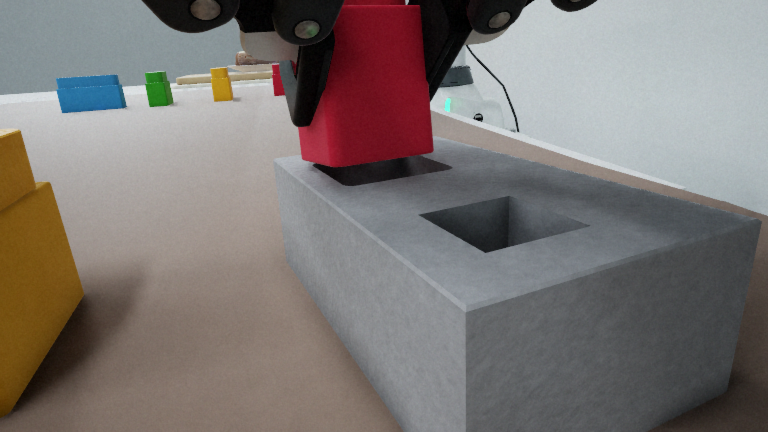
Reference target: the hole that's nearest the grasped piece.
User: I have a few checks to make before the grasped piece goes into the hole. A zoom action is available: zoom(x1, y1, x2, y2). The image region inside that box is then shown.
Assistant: zoom(160, 0, 500, 340)
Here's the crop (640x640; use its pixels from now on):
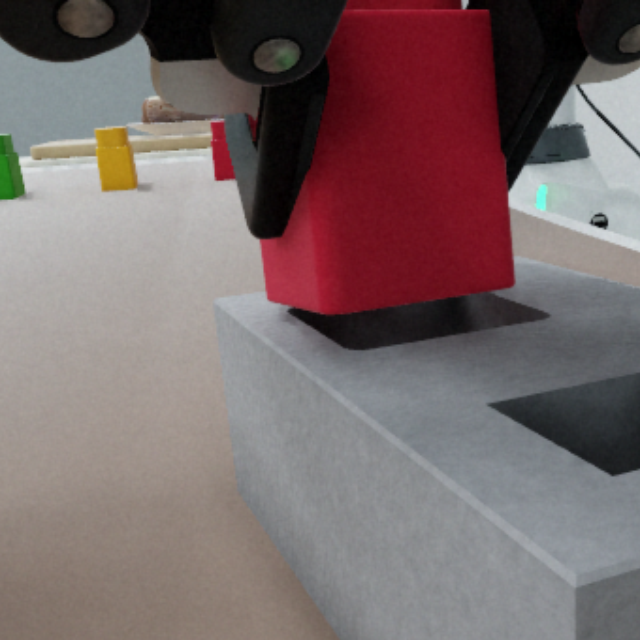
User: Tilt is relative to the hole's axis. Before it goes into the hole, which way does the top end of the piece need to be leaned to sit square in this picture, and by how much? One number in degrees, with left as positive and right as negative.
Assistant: -2°
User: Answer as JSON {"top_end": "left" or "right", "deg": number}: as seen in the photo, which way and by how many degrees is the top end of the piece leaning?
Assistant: {"top_end": "left", "deg": 2}
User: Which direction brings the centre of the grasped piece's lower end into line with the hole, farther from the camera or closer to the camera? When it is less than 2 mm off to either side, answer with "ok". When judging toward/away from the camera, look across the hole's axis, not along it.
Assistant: ok
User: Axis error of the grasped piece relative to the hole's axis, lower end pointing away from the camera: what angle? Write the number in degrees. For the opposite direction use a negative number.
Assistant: -5
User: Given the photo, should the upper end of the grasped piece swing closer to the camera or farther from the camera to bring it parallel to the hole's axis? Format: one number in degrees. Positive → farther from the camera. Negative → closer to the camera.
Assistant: -5
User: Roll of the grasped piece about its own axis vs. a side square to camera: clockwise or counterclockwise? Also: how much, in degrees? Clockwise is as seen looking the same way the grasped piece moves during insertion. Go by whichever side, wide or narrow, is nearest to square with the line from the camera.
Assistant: counterclockwise, 23°
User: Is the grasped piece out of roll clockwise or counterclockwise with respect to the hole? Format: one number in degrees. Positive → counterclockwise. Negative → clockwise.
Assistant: +2
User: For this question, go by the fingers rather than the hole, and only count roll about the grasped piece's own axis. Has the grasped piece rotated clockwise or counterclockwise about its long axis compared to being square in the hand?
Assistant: counterclockwise
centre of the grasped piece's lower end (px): (386, 294)
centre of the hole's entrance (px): (412, 312)
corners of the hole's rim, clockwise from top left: (281, 308), (458, 282), (559, 316), (351, 352)
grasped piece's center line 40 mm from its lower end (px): (358, 19)
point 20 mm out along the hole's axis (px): (405, 182)
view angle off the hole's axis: 77°
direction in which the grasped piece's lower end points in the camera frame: [0.09, 0.97, 0.23]
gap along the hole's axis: 3.4 mm
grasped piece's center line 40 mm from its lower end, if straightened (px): (367, 14)
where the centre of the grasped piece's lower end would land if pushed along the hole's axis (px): (387, 315)
